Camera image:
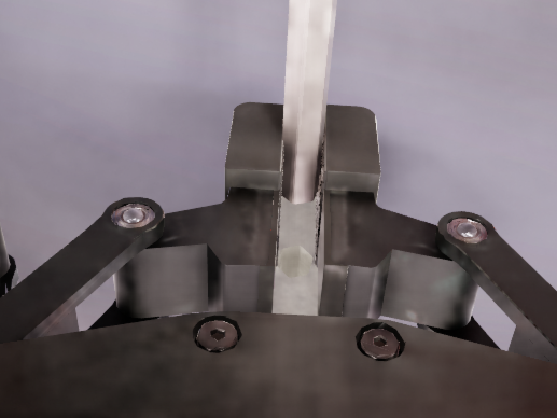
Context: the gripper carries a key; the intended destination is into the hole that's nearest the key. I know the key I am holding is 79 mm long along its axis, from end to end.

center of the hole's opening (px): (294, 261)
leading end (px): (298, 192)
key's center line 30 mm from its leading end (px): (311, 23)
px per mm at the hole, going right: 5.1
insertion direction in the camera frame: [-0.05, 0.49, 0.87]
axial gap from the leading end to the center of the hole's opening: 34.1 mm
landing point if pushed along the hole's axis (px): (291, 279)
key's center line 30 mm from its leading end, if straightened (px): (308, 68)
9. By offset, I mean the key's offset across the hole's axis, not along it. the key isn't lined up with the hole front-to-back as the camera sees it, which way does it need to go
back, away from the camera
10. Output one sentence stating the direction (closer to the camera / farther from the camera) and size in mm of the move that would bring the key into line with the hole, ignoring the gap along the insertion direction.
Move it 3.9 mm farther from the camera.
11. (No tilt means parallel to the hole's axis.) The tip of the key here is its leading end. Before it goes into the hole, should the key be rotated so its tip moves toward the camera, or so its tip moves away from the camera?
It should be rotated so its tip moves away from the camera.
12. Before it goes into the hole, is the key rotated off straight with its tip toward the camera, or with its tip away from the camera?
It's rotated with its tip toward the camera.
